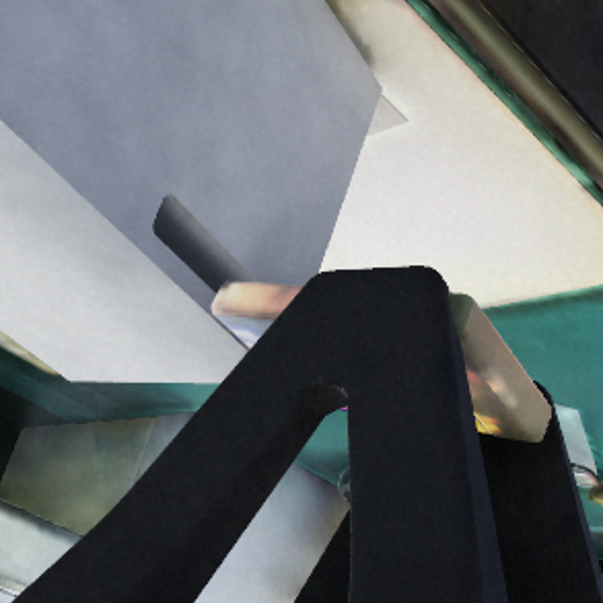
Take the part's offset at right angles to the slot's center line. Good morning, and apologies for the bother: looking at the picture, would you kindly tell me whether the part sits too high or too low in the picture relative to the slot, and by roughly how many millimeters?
Too low, by 10 mm
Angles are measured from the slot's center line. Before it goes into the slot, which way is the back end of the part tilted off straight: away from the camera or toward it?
The back end is tilted 3.3° toward the camera.
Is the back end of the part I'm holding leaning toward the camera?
Yes.
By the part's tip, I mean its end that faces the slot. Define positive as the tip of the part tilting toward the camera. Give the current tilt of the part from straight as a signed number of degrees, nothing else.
-3.3
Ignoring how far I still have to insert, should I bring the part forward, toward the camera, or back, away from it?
I should bring it forward.
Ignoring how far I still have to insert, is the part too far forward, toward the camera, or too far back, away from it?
It's too far back.
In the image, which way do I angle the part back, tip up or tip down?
Tip down
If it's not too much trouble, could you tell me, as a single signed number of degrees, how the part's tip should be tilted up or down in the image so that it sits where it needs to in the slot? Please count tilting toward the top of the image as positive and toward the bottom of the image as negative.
-5.2°
